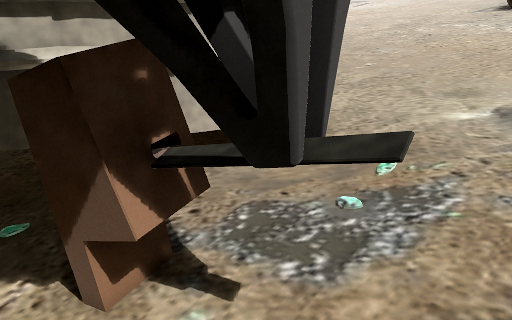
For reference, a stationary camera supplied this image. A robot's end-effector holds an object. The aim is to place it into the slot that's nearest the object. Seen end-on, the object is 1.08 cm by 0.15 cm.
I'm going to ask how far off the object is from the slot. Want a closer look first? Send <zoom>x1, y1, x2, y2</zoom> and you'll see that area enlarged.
<zoom>110, 60, 280, 230</zoom>
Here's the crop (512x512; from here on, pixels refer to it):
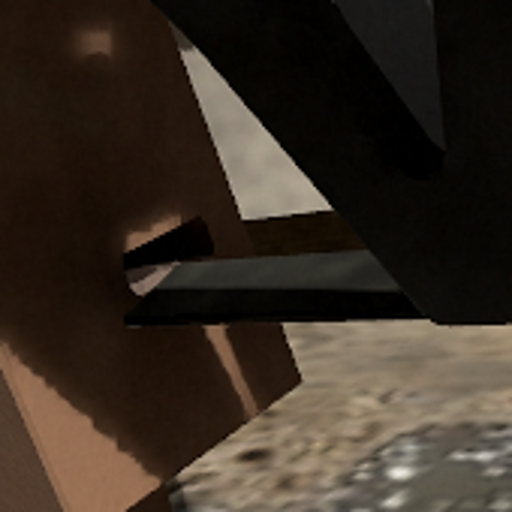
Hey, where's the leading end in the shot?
(152, 294)
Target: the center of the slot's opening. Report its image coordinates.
(169, 254)
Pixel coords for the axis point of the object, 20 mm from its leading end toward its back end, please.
(276, 288)
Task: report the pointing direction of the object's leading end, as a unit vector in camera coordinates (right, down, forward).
[-0.78, 0.03, 0.63]
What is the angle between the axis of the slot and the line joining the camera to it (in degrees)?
43
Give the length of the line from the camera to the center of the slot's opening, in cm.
15.7 cm
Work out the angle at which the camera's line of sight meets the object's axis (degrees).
39
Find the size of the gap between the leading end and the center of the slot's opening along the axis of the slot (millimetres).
1.3
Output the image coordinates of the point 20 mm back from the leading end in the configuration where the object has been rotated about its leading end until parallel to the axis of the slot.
(281, 273)
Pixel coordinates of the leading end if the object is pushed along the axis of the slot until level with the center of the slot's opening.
(145, 295)
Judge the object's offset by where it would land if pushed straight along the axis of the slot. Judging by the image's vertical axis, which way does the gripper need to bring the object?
Up
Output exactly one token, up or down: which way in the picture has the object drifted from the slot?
down
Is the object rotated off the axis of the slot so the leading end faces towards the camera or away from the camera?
away
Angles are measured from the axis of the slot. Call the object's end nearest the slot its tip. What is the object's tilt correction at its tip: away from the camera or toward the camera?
The tip needs 3° toward the camera.
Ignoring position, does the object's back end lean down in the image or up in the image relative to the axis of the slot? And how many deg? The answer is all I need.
4° down
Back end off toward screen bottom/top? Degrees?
Toward screen bottom, 4°
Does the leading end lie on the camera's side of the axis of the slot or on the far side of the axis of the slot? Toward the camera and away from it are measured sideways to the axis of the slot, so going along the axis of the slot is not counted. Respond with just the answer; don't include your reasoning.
camera's side
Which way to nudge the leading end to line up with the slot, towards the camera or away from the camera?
away
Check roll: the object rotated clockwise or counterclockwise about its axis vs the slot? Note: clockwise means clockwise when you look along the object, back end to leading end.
counterclockwise
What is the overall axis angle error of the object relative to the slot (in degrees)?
5
